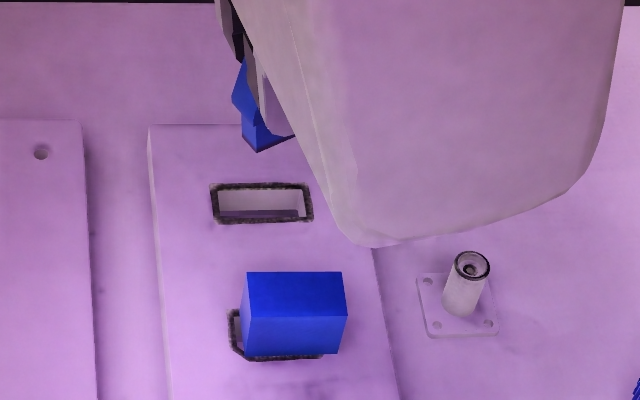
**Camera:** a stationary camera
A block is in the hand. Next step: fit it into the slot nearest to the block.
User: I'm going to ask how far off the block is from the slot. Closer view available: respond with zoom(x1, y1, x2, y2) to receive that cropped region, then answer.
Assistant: zoom(170, 90, 360, 280)
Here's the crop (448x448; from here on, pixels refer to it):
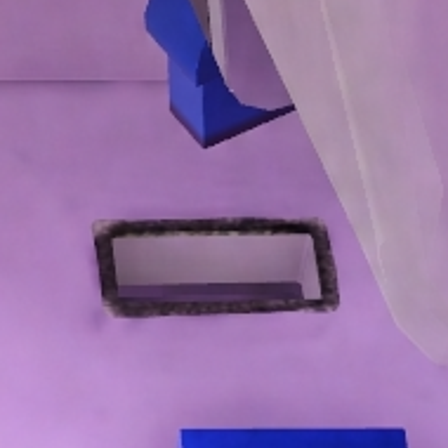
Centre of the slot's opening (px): (217, 265)
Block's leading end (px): (269, 95)
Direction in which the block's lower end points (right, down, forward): [0.01, 0.69, 0.72]
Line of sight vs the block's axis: 47°
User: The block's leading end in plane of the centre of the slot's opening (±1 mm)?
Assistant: No
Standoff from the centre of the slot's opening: 30.2 mm
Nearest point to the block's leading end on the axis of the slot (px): (253, 68)
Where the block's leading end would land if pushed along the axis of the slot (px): (231, 292)
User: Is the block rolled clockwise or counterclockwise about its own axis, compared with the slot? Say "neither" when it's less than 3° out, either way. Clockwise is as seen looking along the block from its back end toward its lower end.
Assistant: Counterclockwise
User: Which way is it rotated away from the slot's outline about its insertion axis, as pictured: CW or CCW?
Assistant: CCW
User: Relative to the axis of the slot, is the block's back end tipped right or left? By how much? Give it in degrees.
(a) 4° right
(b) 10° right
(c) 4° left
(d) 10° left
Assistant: d
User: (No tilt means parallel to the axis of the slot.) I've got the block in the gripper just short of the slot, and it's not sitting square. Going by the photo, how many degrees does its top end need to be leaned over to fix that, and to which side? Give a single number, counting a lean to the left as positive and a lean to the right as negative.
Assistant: -10°
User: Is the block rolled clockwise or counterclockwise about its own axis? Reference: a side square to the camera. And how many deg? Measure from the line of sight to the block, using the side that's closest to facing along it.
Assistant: 30° counterclockwise
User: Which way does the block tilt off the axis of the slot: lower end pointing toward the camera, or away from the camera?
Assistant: Toward
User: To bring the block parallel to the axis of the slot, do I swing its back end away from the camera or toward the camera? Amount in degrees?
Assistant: 5° toward
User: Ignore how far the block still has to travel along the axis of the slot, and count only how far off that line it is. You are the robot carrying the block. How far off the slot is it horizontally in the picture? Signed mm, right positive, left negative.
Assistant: +1.9 mm
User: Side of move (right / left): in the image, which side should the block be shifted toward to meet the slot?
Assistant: Left
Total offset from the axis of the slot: 3.5 mm
